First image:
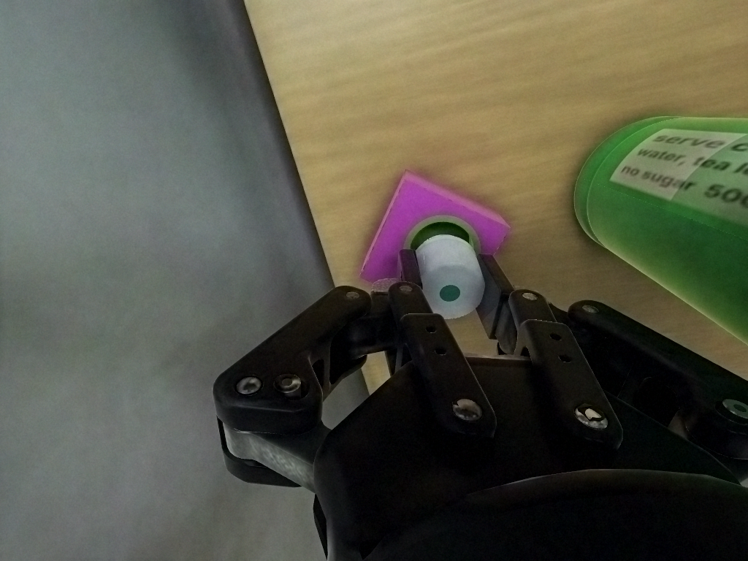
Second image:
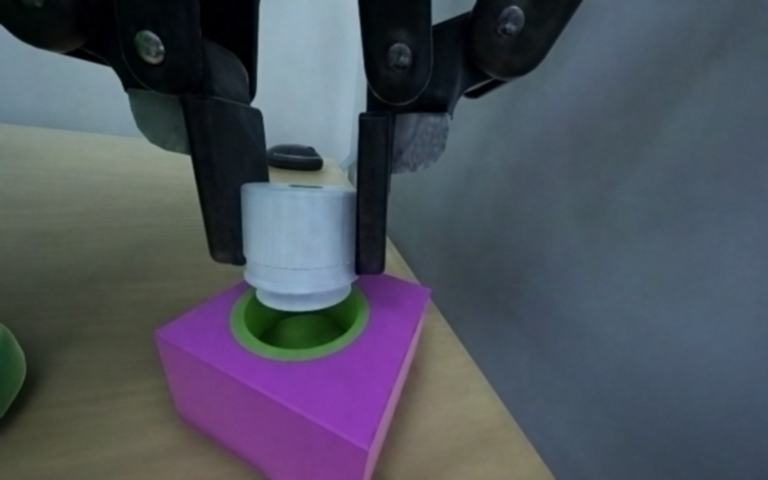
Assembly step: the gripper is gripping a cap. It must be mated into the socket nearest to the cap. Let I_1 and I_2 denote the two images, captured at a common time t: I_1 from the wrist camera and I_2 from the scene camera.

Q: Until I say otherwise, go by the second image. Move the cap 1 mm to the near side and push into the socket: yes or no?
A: No. Swing the cap's rear end 11 deg to the near side, pivoting on its leading end. Then make that move, and slide it straight in.
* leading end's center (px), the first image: (442, 257)
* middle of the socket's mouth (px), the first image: (441, 252)
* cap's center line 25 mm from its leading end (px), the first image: (448, 288)
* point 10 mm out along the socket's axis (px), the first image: (442, 260)
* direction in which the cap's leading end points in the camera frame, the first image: [0.04, -0.57, 0.82]
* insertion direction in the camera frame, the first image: [0.10, -0.41, 0.91]
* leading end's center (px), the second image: (306, 288)
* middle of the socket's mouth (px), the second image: (305, 305)
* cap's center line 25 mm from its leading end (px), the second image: (306, 200)
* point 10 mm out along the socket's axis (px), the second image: (305, 277)
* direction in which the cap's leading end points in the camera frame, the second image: [-0.07, 0.97, 0.24]
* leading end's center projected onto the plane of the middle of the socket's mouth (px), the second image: (305, 304)
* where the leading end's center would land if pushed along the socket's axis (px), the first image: (441, 253)
